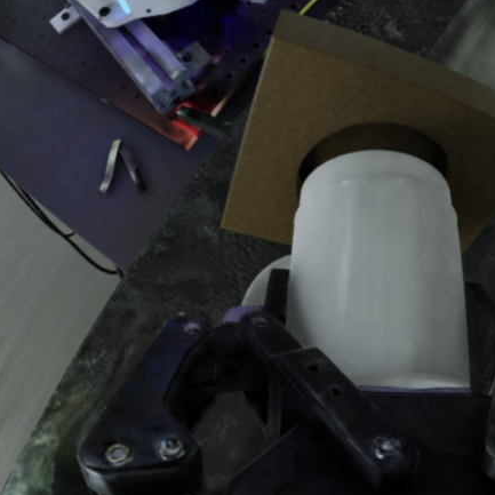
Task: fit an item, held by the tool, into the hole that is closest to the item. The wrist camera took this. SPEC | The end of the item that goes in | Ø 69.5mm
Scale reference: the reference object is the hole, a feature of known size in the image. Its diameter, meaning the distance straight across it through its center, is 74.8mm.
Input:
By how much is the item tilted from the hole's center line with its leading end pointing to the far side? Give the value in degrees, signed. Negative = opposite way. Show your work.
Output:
Leading end at (375, 197)
50 mm back along its center line: (375, 303)
If it were straight, that would be at (382, 289)
The difference has a component of 16.0 px to the far side
At about 1.51 px/mm, that's 16.0 / 1.51 = 10.6 mm
Its tail end leans asin(10.6 / 50) = 12° that way, so its leading end points to the near side
Final answer: -12

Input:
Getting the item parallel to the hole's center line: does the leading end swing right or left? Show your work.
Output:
Leading end at (375, 197)
50 mm back along its center line: (375, 303)
If it were straight, that would be at (382, 289)
The difference has a component of 8.2 px left
At about 2.63 px/mm, that's 8.2 / 2.63 = 3.1 mm
Its tail end leans asin(3.1 / 50) = 4° that way, so its leading end points right
Final answer: left

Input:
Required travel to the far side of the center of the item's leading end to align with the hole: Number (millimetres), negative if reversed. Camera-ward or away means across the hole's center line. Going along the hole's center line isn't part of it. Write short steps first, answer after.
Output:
Leading end at (375, 197), hole at (375, 189)
Gap along the axis ≈ 10.2 mm
Pushed straight in, it lands at (374, 183)
Its miss has a component of 6.7 px to the near side
Scale that way ≈ 1.63 px/mm
Offset = 6.7 / 1.63 = 4.1 mm
Final answer: 4.1

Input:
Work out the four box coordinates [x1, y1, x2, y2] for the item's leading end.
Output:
[301, 148, 449, 235]

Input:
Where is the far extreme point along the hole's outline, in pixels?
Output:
(380, 243)

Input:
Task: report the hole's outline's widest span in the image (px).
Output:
158 px

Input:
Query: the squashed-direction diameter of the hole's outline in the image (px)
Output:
121 px

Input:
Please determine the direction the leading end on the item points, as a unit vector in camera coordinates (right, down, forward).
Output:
[0.07, -0.88, 0.47]

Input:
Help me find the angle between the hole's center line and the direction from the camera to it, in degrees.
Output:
41 degrees
